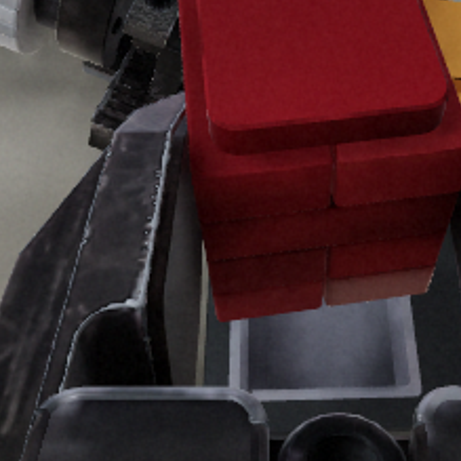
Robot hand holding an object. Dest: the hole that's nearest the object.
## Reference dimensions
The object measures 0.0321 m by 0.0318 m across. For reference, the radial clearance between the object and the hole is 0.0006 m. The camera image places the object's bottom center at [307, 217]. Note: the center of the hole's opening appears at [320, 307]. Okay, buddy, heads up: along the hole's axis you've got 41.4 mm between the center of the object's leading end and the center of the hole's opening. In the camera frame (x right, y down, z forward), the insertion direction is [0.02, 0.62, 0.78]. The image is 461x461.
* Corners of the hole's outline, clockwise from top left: [242, 239], [392, 234], [410, 385], [239, 391]
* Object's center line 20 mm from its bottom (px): [310, 145]
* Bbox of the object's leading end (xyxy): [201, 128, 428, 324]
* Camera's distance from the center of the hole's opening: 16.0 cm
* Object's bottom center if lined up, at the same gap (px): [324, 203]
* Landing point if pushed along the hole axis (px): [307, 319]

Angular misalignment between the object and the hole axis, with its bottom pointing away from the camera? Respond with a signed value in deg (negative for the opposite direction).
0

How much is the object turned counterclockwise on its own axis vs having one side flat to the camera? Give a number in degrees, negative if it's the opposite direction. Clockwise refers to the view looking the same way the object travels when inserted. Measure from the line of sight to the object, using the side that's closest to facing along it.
11

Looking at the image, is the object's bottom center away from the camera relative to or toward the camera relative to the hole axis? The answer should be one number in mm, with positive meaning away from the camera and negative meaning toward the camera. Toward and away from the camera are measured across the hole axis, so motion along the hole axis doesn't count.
-2.6

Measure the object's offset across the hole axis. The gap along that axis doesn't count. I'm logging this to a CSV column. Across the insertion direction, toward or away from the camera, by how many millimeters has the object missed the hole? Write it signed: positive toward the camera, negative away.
2.6

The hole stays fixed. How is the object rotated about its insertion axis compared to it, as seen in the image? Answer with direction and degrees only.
counterclockwise 7 degrees

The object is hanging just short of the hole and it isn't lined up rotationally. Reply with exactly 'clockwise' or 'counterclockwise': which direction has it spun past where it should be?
counterclockwise

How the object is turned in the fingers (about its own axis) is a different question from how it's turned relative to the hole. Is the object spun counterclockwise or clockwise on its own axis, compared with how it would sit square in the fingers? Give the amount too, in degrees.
8° counterclockwise
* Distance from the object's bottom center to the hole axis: 3.7 mm
